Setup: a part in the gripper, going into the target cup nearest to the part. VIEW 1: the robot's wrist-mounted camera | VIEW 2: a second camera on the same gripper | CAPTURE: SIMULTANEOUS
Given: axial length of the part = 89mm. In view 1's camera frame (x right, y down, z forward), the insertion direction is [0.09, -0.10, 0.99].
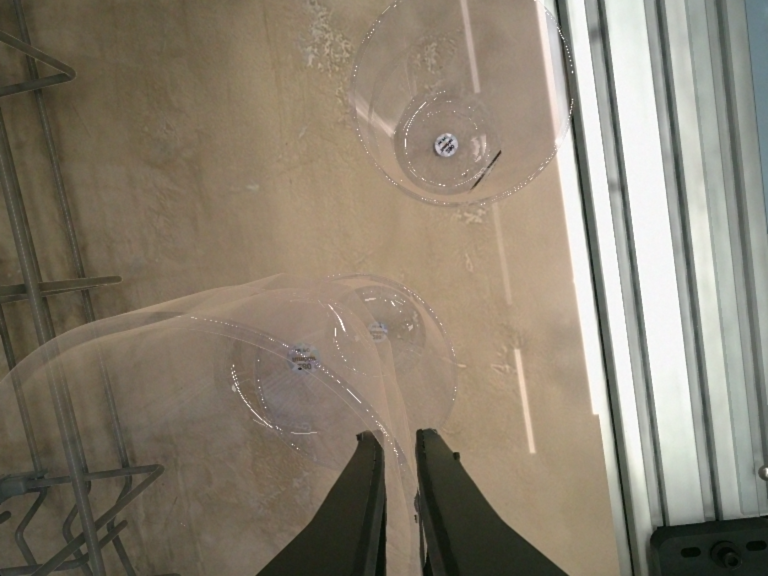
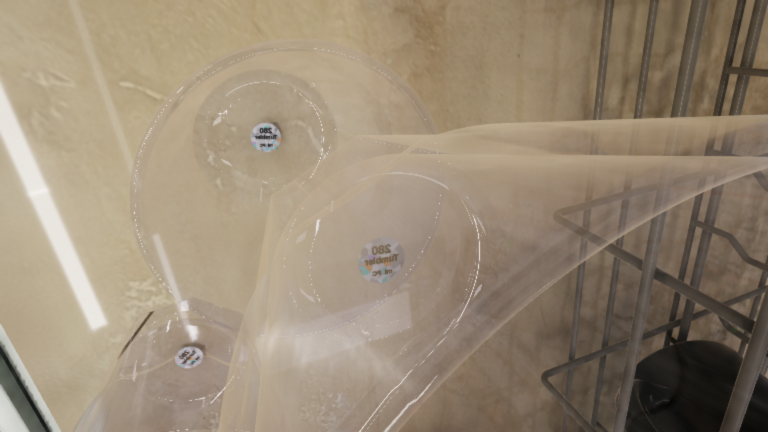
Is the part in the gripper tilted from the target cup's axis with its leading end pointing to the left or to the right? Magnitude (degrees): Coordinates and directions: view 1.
Left, 2°

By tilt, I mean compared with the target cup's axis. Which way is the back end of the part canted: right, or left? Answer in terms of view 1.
It's canted right.

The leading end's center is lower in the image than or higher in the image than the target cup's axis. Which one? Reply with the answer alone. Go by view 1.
Higher

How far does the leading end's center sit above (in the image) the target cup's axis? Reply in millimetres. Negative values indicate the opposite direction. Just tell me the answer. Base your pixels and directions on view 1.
10.7

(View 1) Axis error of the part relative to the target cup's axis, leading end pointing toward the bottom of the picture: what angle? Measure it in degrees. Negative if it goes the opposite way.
-6

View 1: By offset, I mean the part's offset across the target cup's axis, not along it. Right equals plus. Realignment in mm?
16.2 mm

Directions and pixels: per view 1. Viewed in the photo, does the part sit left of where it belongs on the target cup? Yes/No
Yes
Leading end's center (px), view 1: (305, 355)
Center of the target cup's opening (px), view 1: (353, 375)
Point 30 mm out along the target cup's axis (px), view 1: (338, 403)
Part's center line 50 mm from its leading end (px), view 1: (262, 425)
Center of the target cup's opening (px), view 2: (308, 207)
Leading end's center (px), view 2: (378, 256)
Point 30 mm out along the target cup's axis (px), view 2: (338, 257)
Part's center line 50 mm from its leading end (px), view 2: (473, 361)
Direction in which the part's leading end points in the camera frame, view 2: [-0.32, -0.26, 0.91]
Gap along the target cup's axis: 11.4 mm
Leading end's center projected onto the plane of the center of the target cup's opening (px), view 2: (364, 238)
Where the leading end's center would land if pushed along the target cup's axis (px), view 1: (313, 348)

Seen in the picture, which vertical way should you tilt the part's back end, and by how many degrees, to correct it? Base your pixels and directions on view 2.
Down, 7°
